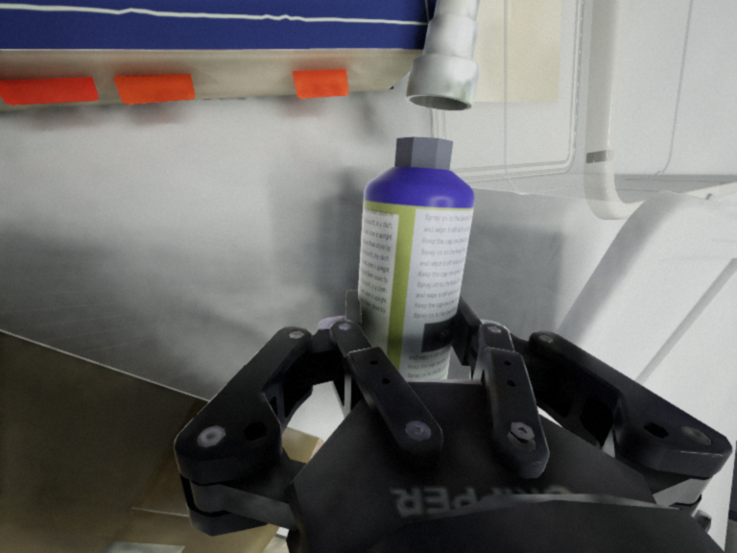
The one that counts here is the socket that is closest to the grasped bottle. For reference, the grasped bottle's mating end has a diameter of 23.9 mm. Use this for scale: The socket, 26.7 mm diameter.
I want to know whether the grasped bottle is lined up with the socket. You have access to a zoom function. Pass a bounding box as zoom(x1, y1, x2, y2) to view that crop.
zoom(300, 40, 610, 350)
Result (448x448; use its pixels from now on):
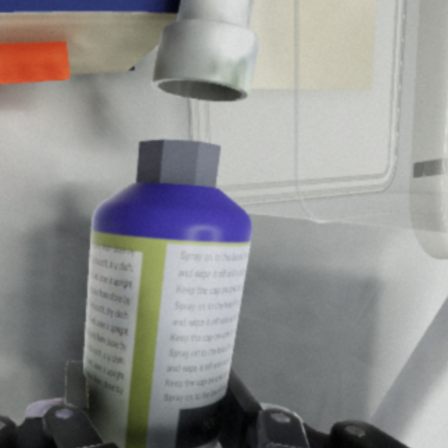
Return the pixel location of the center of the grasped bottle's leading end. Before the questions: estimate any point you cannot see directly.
(178, 145)
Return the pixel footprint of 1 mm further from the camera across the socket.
0.7
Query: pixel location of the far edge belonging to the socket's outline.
(197, 98)
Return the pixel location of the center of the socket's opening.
(199, 90)
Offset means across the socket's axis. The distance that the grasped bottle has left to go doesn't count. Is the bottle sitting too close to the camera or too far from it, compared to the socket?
Too close
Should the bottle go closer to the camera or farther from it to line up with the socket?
Farther
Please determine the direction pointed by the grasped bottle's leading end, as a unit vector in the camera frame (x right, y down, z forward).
[0.06, -0.95, -0.30]
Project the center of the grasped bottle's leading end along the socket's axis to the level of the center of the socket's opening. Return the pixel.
(191, 79)
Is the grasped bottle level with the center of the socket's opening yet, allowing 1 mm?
No
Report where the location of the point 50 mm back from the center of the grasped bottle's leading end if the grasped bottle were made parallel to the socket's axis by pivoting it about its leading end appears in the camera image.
(149, 302)
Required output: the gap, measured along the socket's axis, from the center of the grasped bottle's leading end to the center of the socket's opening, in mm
17.8 mm
